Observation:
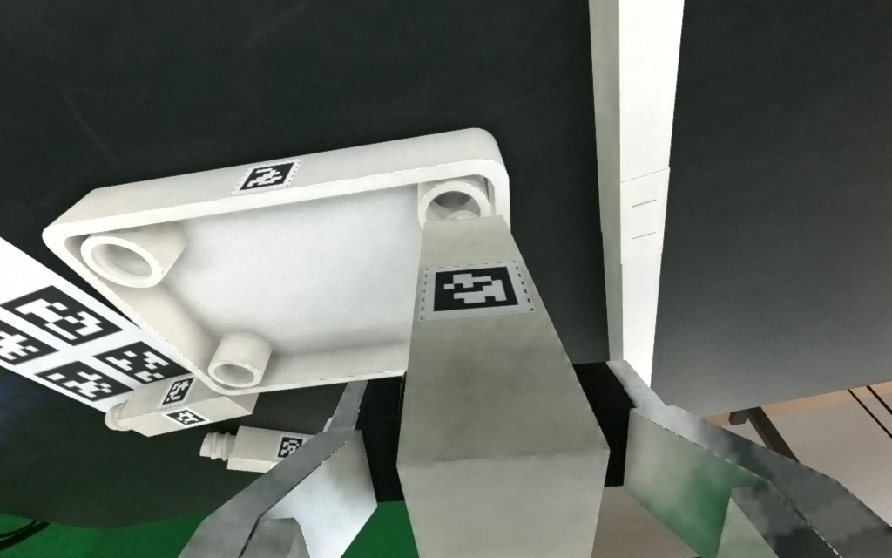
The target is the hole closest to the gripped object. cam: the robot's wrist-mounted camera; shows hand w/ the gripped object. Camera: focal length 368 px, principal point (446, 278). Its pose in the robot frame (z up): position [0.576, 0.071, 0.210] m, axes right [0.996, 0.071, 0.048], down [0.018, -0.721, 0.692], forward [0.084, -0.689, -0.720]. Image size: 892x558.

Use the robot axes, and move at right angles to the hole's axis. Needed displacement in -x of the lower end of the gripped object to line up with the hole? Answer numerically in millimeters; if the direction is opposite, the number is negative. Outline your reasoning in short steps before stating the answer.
Move right ≈ -3.2 mm, along [0.98, 0.19, 0.00]
Move away from the camera ≈ -7.5 mm, along [0.19, -0.98, 0.00]
x: -3.2 × 0.98 + -7.5 × 0.19 = -4.6 mm
=> 4.6
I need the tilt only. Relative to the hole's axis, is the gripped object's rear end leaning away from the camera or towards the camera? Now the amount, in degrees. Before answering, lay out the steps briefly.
Leading end at (462, 230)
50 mm back along its center line: (470, 284)
If it were straight, that would be at (473, 314)
The difference has a component of 25.8 px towards the camera
At about 1.94 px/mm, that's 25.8 / 1.94 = 13.3 mm
Its rear end leans asin(13.3 / 50) = 15° that way, so its leading end points away from the camera
=> 15° towards
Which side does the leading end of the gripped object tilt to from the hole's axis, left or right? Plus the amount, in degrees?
0°
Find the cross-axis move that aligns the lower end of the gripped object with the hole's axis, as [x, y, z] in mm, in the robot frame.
[-4.6, 6.7, 0.0]
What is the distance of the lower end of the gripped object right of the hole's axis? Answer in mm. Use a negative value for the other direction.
3.2
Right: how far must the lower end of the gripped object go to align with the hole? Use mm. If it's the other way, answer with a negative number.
-3.2
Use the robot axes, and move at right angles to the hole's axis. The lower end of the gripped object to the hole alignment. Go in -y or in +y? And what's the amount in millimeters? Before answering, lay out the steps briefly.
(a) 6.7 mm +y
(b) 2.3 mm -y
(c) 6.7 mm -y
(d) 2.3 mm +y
Move right ≈ -3.2 mm, along [0.98, 0.19, 0.00]
Move away from the camera ≈ -7.5 mm, along [0.19, -0.98, 0.00]
y: -3.2 × 0.19 + -7.5 × -0.98 = 6.7 mm
=> a
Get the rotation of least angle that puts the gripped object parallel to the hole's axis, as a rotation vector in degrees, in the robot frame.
[15, 3, 0]
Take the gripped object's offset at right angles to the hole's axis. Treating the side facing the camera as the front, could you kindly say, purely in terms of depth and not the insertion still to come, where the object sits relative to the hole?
Behind it
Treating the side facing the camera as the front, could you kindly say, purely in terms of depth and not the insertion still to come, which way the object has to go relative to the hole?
Toward the front
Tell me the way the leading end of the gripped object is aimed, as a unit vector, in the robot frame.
[0.05, -0.26, -0.96]
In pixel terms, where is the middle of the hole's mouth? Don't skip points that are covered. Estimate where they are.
(453, 215)
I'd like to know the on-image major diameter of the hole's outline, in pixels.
54
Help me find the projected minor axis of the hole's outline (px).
45
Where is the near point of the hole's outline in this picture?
(450, 191)
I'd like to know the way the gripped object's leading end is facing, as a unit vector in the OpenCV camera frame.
[-0.01, -0.48, 0.88]
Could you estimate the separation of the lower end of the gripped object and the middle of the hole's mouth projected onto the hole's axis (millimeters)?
2.5
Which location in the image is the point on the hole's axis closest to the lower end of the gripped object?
(453, 218)
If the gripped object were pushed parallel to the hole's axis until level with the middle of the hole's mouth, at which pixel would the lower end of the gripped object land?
(461, 227)
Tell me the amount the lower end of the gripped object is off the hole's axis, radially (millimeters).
8.1
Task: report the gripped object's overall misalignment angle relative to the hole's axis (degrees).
15
